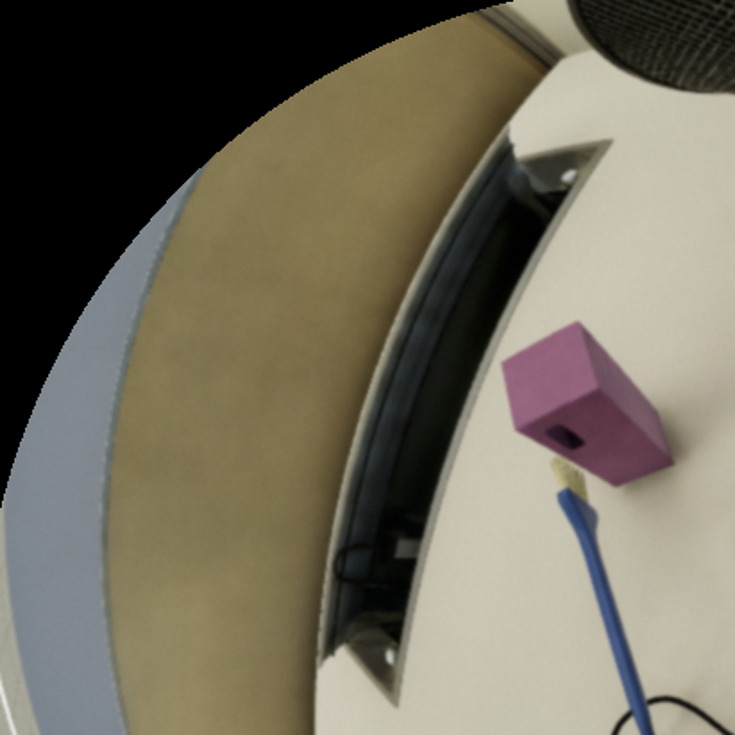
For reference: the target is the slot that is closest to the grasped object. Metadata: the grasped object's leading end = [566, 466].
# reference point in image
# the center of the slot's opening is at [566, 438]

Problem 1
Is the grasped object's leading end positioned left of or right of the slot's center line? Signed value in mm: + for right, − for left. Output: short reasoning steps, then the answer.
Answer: Leading end at [566, 466], slot at [566, 438]
Gap along the axis ≈ 14.2 mm
Pushed straight in, it lands at [558, 433]
Its miss has a component of 6.4 px left
Scale that way ≈ 2.7 px/mm
Offset = 6.4 / 2.7 = 2.4 mm
So: -2.4
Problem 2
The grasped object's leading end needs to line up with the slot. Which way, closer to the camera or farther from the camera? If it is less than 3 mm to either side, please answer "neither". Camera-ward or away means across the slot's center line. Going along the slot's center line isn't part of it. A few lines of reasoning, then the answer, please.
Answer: Leading end at [566, 466], slot at [566, 438]
Gap along the axis ≈ 14.2 mm
Pushed straight in, it lands at [558, 433]
Its miss has a component of 6.3 px closer to the camera
Scale that way ≈ 1.23 px/mm
Offset = 6.3 / 1.23 = 5.1 mm
So: farther
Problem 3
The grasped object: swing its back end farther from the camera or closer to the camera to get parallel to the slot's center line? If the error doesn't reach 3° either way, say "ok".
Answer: farther
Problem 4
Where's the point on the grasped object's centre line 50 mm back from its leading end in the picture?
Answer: [602, 586]
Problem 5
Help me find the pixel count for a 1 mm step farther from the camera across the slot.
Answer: 1.2
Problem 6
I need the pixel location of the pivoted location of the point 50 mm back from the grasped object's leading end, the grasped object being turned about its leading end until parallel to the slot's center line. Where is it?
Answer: [602, 597]
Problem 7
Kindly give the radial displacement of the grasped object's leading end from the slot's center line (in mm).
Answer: 5.6 mm
